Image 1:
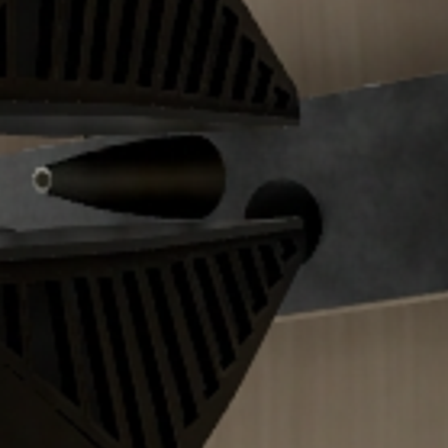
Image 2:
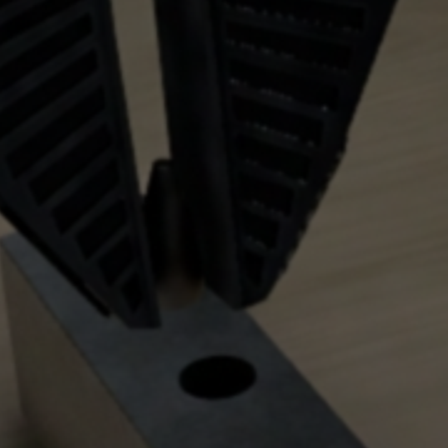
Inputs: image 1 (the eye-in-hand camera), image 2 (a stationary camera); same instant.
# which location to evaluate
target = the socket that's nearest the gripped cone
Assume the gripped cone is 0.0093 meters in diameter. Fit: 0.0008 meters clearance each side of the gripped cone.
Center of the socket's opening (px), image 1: (282, 224)
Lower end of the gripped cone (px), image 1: (193, 177)
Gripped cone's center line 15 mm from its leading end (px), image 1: (83, 179)
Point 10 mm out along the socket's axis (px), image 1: (225, 226)
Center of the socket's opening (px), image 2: (217, 377)
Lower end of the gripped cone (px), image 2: (169, 290)
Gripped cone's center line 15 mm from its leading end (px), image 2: (164, 196)
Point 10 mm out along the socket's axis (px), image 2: (212, 316)
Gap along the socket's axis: 15.4 mm
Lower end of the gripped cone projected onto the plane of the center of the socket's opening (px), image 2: (177, 384)
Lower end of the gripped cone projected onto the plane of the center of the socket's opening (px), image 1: (283, 177)

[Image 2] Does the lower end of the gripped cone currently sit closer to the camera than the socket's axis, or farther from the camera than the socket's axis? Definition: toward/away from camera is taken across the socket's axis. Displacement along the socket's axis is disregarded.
Closer

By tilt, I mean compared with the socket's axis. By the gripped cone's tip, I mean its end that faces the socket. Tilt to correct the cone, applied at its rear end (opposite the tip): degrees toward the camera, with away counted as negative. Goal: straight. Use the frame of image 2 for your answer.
-5°

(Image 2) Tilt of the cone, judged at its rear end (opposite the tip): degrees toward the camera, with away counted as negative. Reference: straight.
5°

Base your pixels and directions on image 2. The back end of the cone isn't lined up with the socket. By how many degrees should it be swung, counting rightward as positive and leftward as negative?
-2°

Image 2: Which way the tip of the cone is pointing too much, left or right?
It points too much to the left.

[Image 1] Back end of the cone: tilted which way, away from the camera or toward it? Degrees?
Away from the camera, 5°

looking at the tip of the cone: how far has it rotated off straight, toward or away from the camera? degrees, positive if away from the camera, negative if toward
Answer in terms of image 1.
-5°
